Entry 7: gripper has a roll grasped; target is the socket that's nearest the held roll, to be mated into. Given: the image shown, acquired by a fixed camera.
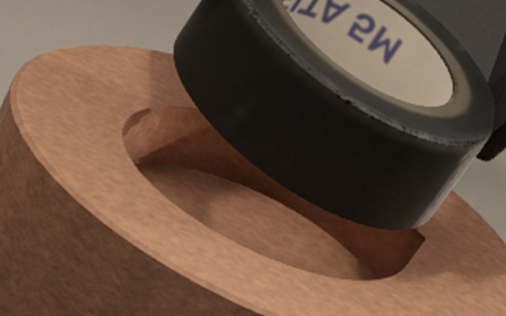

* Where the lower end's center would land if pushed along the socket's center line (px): (285, 190)
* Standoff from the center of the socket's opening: 11.7 mm

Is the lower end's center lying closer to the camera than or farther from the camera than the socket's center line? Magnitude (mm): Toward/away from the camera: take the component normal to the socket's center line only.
2.8 mm farther

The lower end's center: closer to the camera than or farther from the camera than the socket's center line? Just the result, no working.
Farther

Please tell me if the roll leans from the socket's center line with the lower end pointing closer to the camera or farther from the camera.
Farther
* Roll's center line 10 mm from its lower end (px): (350, 79)

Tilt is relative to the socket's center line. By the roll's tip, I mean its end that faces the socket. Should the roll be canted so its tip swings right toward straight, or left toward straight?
Right

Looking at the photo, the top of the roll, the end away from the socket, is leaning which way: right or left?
right
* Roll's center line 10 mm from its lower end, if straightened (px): (342, 73)
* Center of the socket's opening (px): (278, 193)
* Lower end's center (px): (316, 127)
